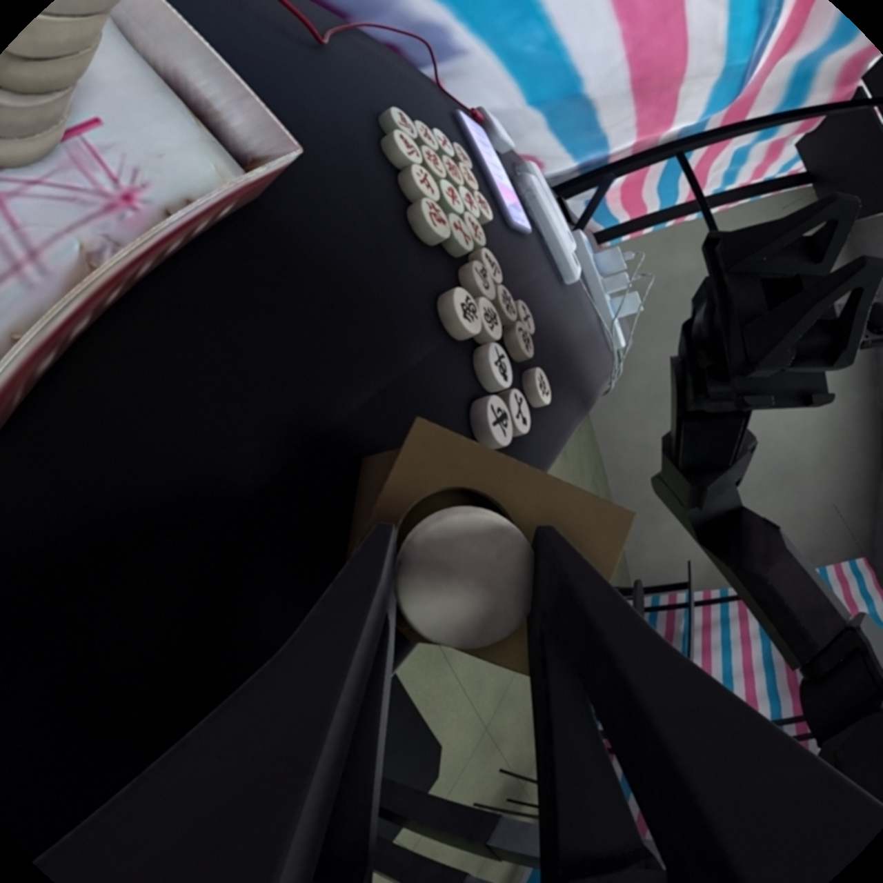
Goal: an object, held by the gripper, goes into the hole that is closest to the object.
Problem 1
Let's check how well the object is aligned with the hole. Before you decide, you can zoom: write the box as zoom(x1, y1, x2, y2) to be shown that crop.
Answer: zoom(320, 460, 580, 720)
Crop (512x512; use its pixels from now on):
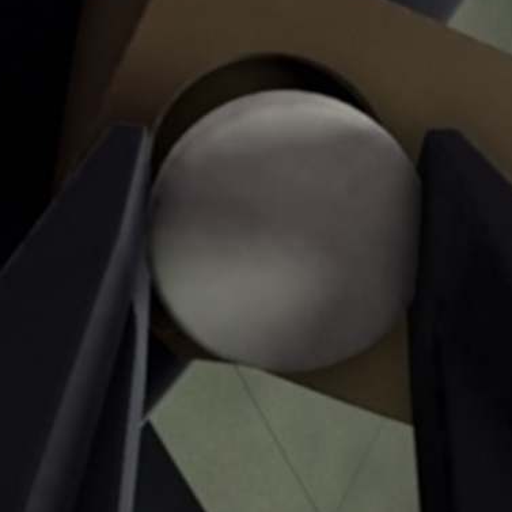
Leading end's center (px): (282, 216)
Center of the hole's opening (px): (267, 177)
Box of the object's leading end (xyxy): [153, 89, 407, 333]
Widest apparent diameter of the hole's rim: 251 px
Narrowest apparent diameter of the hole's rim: 246 px
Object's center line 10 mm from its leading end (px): (289, 243)
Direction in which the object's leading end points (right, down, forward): [-0.01, 0.07, 1.00]
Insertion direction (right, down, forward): [0.01, 0.20, 0.98]

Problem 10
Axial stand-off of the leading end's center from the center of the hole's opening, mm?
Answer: Unclear from nearly end-on: probably 2 to 13 mm. A look from the side would settle it.
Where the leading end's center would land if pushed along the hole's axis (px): (280, 211)

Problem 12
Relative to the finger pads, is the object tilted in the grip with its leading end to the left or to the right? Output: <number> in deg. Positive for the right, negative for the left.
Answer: 0

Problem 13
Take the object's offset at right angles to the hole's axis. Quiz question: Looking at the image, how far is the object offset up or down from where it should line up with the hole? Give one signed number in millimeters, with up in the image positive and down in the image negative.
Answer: -3.8 mm

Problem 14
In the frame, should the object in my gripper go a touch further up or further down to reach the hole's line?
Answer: up

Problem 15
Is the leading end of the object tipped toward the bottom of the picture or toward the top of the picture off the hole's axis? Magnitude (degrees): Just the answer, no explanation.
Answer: Up, 8 deg

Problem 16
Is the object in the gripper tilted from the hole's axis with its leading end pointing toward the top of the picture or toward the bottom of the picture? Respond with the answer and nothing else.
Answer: Up

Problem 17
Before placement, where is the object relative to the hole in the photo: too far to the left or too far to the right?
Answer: It's too far to the right.

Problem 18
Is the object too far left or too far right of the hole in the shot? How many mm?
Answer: Right, 1.4 mm
